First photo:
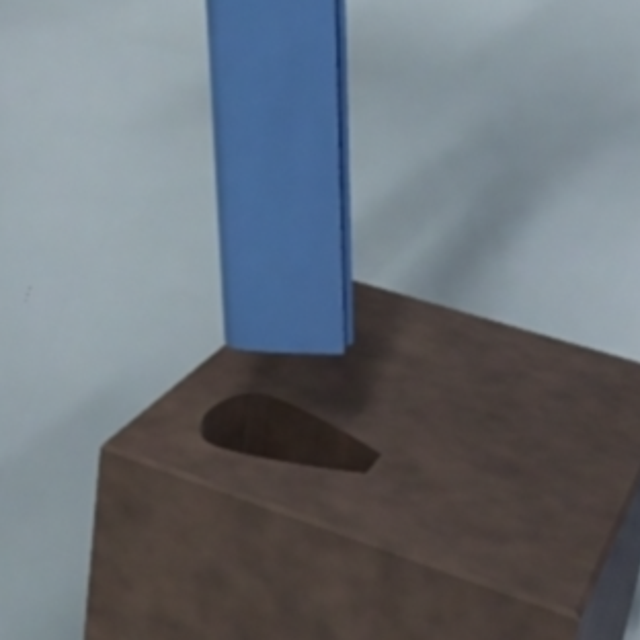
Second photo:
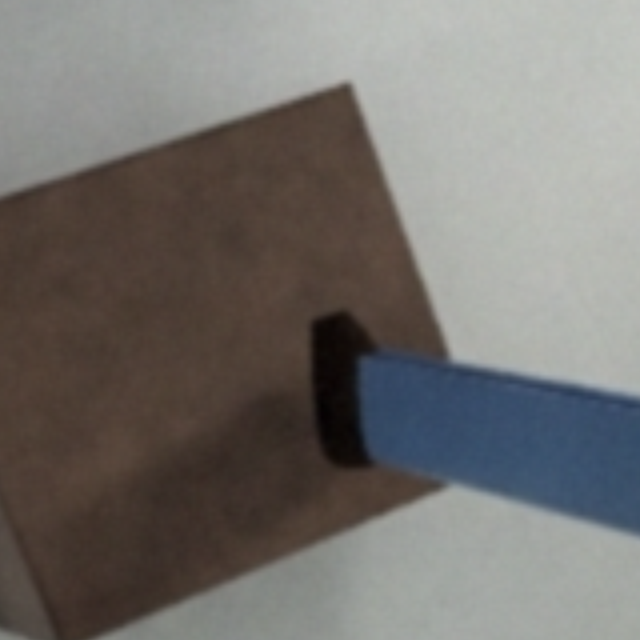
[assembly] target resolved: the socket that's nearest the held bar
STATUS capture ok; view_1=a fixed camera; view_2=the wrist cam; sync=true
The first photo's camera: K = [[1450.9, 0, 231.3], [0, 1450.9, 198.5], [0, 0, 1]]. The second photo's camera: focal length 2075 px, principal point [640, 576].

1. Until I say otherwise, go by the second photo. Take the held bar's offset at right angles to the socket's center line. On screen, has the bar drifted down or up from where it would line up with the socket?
Down
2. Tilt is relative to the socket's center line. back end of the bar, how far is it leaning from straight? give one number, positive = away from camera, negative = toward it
+5°
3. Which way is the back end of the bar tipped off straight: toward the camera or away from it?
The back end is tipped away from the camera.
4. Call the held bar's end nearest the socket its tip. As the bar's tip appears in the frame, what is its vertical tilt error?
Tip tilted up
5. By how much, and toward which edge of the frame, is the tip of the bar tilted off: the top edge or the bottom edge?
8° toward the top edge
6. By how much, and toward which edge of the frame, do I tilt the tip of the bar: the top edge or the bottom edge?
8° toward the bottom edge
